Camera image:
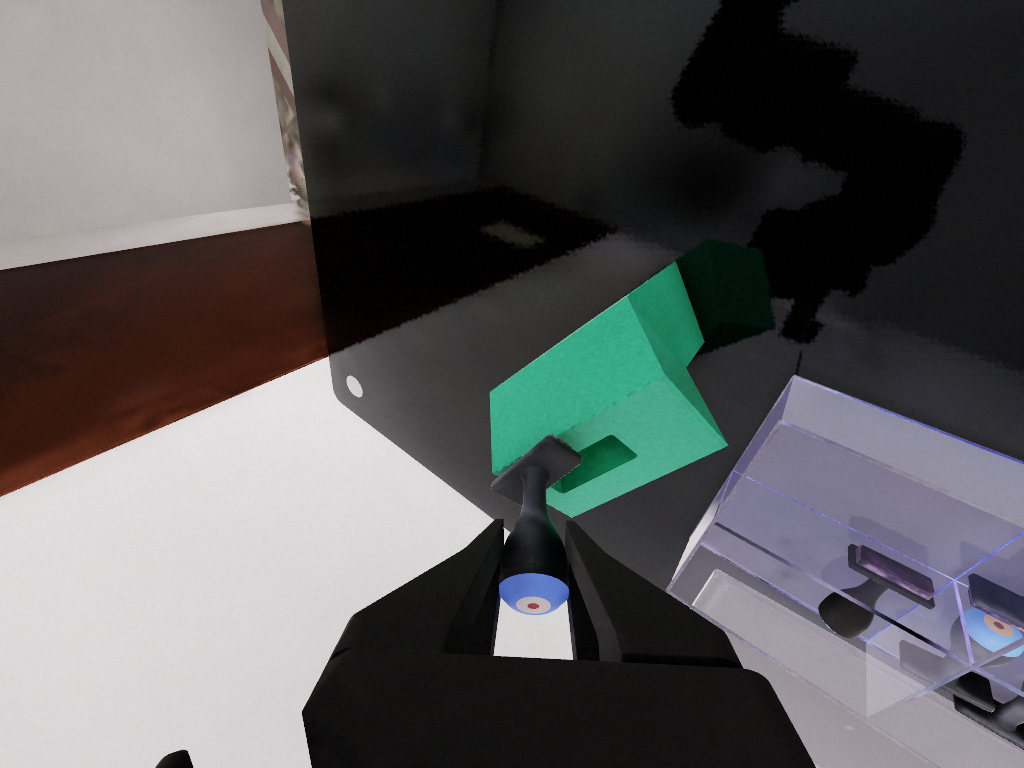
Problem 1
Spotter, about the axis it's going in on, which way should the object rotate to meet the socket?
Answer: Clockwise
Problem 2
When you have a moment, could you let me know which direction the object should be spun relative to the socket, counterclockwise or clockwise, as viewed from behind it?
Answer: Clockwise
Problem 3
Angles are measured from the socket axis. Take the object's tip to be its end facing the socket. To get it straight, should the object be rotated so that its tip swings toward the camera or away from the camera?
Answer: Toward the camera
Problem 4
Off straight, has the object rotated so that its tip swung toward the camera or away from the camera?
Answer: Away from the camera
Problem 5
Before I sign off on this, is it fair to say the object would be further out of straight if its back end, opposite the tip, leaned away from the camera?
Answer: No
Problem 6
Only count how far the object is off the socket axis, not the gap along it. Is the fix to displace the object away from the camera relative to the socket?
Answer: Yes
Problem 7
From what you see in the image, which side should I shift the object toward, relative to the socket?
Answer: The right
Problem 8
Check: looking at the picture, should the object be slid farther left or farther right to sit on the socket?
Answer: Farther right
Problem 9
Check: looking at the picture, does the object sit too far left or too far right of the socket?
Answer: Too far left
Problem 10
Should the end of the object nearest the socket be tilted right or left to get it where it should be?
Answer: left
